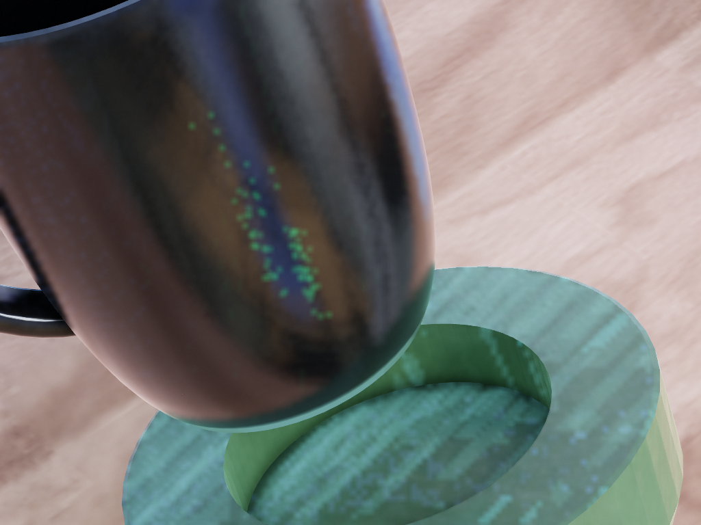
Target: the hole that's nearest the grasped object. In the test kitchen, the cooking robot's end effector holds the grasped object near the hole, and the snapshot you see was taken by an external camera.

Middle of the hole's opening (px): (385, 424)
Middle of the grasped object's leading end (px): (291, 337)
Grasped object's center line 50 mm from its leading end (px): (199, 136)
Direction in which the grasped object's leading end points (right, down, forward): [0.34, 0.78, 0.53]
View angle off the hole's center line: 56°
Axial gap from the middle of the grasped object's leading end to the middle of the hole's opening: 38.7 mm
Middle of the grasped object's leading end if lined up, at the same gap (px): (335, 276)
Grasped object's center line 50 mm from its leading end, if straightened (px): (216, 126)
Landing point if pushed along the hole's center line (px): (344, 488)

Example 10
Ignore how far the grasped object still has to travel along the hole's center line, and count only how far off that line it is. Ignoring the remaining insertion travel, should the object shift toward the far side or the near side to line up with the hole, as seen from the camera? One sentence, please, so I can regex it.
It should shift toward the far side.

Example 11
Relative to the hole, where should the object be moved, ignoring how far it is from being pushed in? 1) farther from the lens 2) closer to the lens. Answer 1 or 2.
1

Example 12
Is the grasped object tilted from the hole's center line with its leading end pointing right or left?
Right

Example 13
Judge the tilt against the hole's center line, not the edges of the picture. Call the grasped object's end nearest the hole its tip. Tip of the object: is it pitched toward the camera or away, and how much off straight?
Away, 2°

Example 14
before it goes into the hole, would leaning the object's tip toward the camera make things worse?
no
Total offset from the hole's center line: 21.0 mm
